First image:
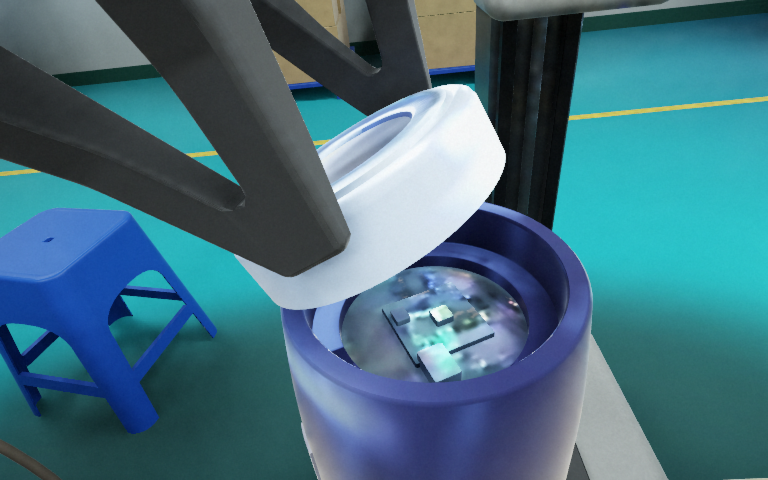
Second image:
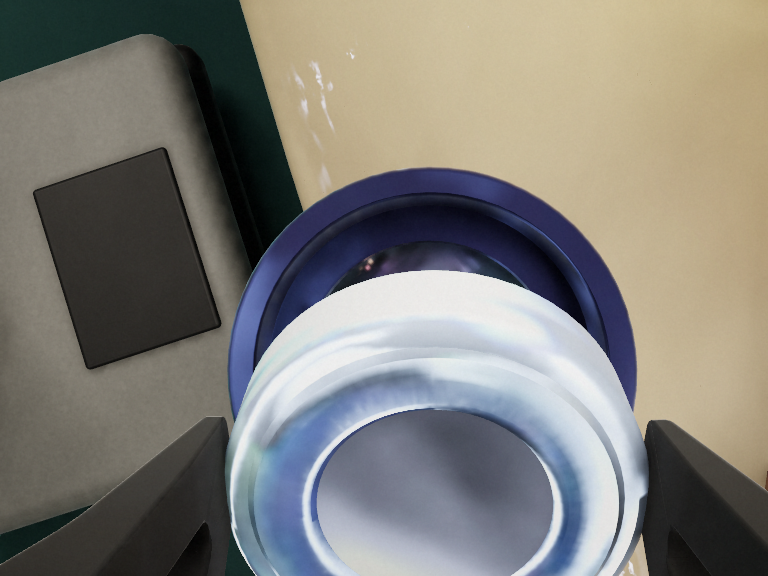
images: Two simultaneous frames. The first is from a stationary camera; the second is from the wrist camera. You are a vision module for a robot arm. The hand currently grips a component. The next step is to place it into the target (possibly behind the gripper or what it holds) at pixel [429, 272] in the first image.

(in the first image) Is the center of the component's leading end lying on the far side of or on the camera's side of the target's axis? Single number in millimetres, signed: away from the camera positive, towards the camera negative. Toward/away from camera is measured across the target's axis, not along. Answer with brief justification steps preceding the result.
Leading end at (379, 213), target at (429, 272)
Gap along the axis ≈ 16.1 mm
Pushed straight in, it lands at (386, 268)
Its miss has a component of 8.0 px away from the camera
Scale that way ≈ 2.63 px/mm
Offset = 8.0 / 2.63 = 3.0 mm
So: +3.0

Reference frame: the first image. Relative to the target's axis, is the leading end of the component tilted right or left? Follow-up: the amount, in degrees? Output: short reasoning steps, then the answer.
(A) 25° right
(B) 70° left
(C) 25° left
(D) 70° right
Leading end at (379, 213)
10 mm back along its center line: (355, 176)
If it were straight, that would be at (374, 173)
The difference has a component of 20.2 px left
At about 4.65 px/mm, that's 20.2 / 4.65 = 4.3 mm
Its tail end leans asin(4.3 / 10) = 25° that way, so its leading end points right
So: A

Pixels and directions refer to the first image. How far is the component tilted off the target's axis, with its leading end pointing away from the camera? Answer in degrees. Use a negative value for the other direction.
-9

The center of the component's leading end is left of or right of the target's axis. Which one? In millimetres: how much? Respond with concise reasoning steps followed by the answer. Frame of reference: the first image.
Leading end at (379, 213), target at (429, 272)
Gap along the axis ≈ 16.1 mm
Pushed straight in, it lands at (386, 268)
Its miss has a component of 42.9 px left
Scale that way ≈ 4.12 px/mm
Offset = 42.9 / 4.12 = 10.4 mm
So: Left, 10.4 mm
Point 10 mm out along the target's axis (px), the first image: (428, 239)
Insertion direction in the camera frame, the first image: [0.10, 0.81, 0.58]
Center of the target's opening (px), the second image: (430, 370)
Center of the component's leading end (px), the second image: (432, 447)
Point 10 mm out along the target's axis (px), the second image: (430, 374)
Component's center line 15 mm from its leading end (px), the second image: (434, 512)
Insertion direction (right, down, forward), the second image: [0.05, 0.03, 1.00]
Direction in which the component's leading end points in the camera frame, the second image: [0.04, -0.42, 0.90]
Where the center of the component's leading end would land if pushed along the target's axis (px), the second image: (431, 432)

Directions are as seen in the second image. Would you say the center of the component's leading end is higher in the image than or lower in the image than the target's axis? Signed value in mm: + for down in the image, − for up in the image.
+10.8

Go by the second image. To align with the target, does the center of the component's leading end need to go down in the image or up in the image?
Up
